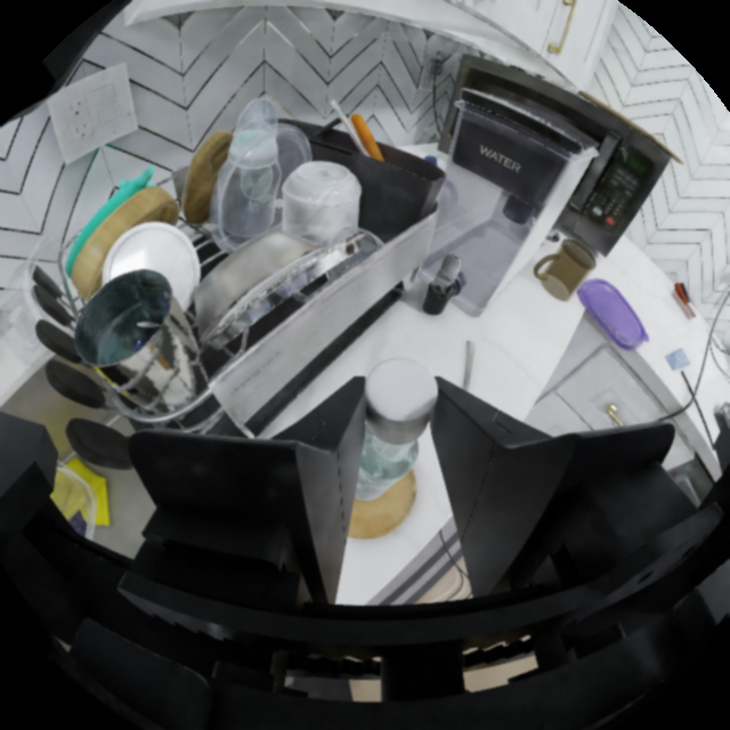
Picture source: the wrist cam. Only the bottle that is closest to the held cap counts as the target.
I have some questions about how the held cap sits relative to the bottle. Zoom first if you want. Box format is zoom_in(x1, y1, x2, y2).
zoom_in(300, 360, 450, 510)
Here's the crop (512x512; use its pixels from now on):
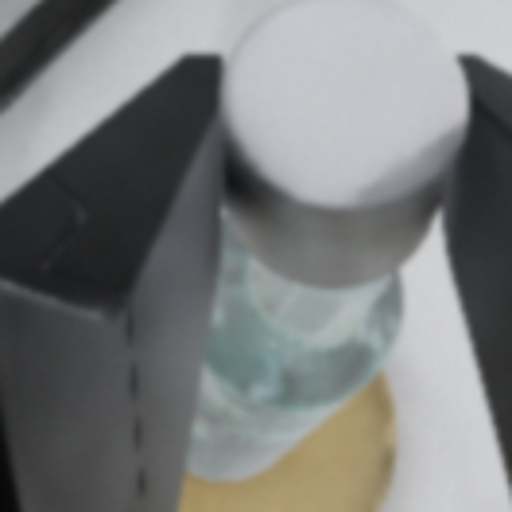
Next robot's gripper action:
Tilt the held cap's rear end 8.6 degrees right, pivoting on its lower end. Move the held cap 9.2 mm right and 5.7 mm toward the top of the picture. Then guide it straight on.
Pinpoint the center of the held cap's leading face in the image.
(330, 187)
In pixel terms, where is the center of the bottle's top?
(340, 243)
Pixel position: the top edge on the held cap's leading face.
(325, 91)
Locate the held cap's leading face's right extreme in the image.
(437, 183)
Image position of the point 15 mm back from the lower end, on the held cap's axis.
(341, 122)
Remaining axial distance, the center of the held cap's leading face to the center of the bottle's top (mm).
34.4 mm
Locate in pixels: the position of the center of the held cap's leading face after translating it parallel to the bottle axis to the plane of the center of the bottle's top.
(276, 280)
